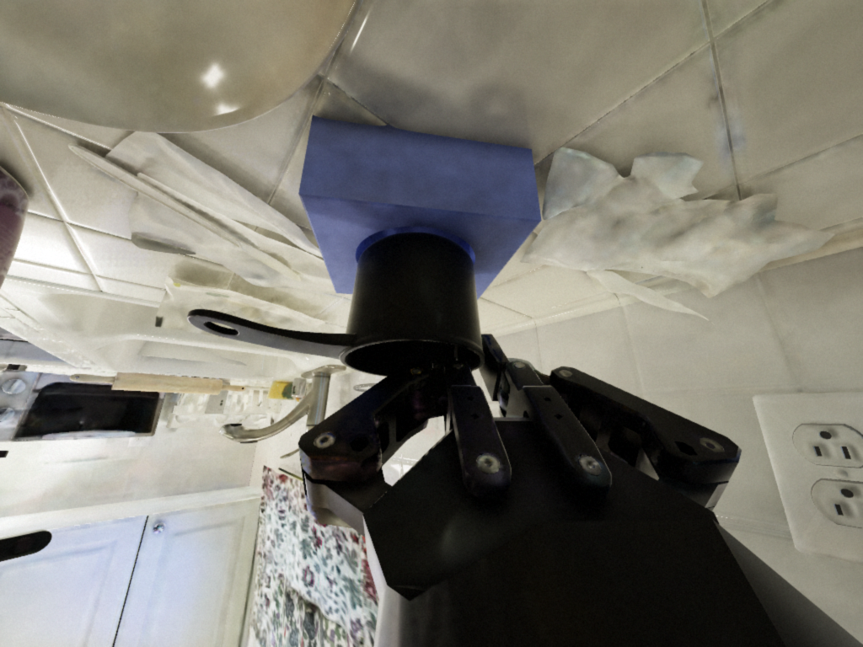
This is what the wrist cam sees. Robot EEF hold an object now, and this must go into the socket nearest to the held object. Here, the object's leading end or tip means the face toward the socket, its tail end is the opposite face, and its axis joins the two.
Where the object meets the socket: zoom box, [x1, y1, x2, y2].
[300, 130, 560, 390]
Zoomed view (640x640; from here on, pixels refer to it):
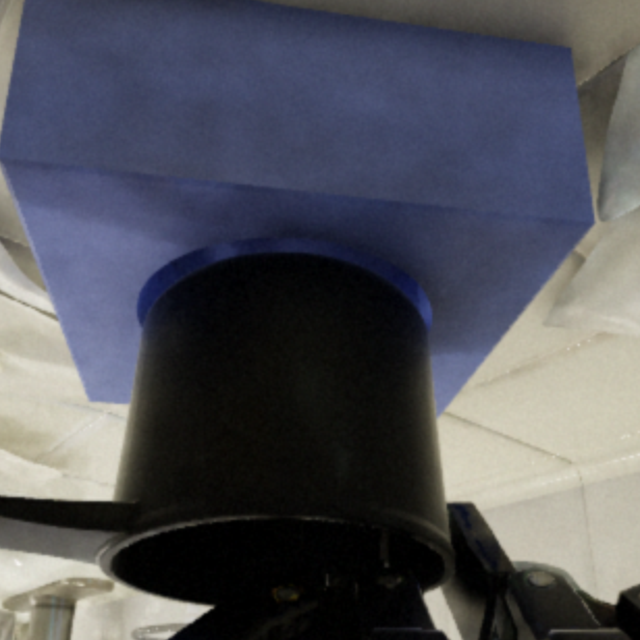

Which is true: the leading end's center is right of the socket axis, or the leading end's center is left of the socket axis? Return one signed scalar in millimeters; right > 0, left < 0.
0.1

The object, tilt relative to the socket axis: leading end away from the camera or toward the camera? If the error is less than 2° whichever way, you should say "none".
Away

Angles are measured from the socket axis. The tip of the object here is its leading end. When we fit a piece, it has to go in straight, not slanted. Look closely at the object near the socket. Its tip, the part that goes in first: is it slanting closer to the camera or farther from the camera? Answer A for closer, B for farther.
B

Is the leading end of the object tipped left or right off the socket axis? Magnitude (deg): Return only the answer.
Left, 0.6°

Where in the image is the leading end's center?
(286, 337)

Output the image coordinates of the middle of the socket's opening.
(286, 328)

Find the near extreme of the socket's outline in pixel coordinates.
(288, 237)

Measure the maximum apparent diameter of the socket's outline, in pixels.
295 px

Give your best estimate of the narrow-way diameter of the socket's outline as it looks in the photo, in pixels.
151 px

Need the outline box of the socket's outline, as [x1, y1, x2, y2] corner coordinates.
[136, 237, 431, 389]

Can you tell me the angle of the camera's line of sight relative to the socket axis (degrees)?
60.2°

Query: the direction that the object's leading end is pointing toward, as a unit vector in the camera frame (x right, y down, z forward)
[-0.02, -0.92, 0.40]

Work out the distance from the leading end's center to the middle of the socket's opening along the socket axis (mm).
3.2 mm

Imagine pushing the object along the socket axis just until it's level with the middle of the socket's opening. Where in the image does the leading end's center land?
(286, 326)
